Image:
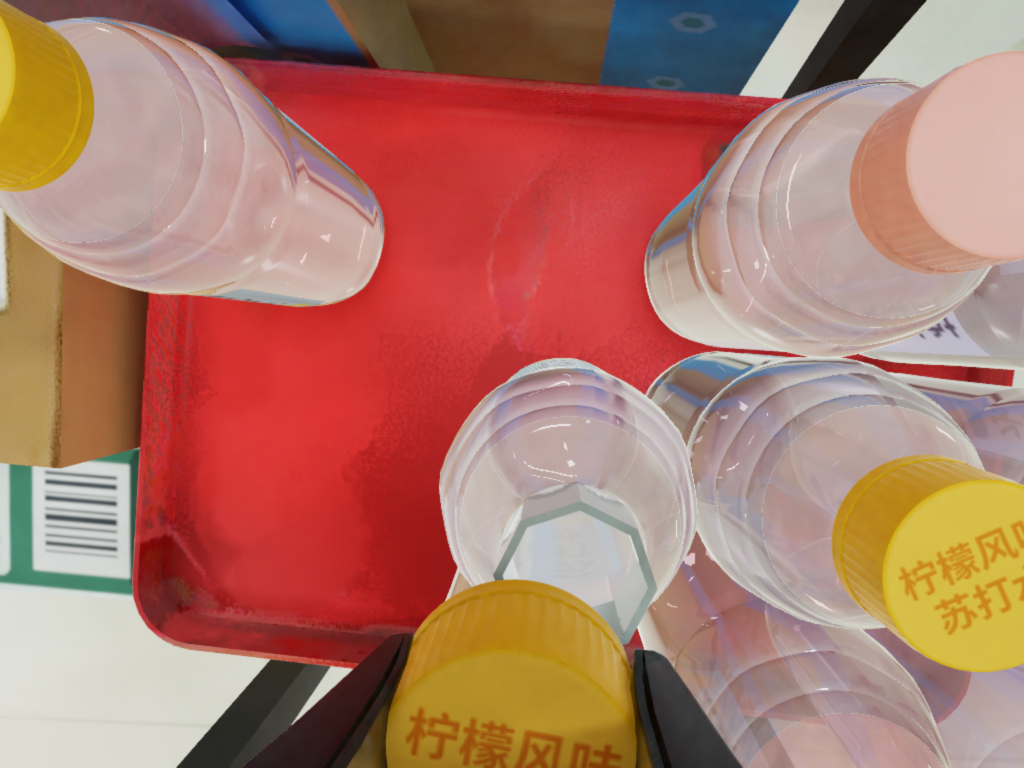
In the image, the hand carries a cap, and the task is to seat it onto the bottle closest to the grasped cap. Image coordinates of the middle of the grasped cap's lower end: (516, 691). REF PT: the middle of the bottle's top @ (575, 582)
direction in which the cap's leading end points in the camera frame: [0.06, -0.10, 0.99]
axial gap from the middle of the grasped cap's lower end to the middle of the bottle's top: 18.4 mm
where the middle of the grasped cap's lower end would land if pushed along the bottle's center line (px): (521, 635)

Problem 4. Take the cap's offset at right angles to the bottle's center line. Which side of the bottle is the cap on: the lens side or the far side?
the far side

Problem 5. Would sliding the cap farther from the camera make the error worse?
Yes

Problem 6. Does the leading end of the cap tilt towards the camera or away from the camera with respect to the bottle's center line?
towards

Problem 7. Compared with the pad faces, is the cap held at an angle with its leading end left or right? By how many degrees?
1 degree left

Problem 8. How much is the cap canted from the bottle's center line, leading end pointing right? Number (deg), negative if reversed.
0
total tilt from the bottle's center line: 2 degrees
